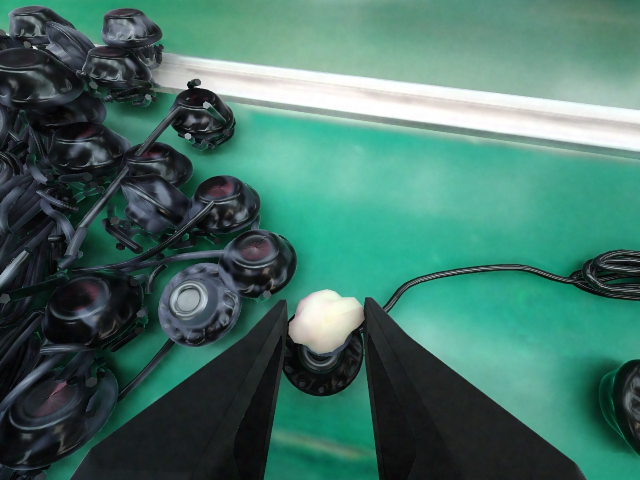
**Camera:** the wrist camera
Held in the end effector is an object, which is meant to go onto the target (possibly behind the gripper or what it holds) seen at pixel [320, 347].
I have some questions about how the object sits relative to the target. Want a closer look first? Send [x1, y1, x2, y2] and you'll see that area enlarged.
[260, 260, 410, 410]
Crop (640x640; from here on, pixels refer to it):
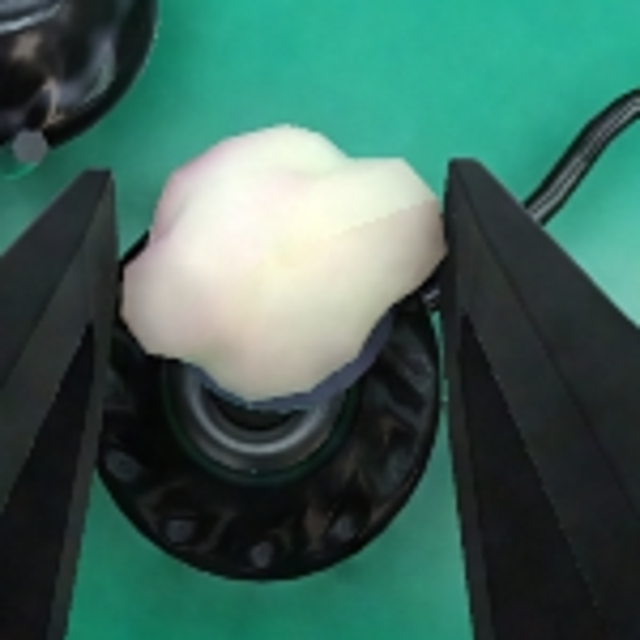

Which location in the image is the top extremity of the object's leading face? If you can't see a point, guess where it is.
(276, 158)

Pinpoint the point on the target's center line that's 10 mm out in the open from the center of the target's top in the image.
(256, 375)

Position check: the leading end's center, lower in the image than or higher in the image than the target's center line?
Higher

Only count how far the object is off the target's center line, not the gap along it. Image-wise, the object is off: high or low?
High

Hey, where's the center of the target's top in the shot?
(258, 374)

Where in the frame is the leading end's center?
(276, 280)

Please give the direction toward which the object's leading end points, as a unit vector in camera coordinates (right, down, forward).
[0.02, 0.38, 0.93]

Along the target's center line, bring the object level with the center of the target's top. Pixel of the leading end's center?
(277, 281)

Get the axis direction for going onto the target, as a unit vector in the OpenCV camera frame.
[0.02, 0.37, 0.93]
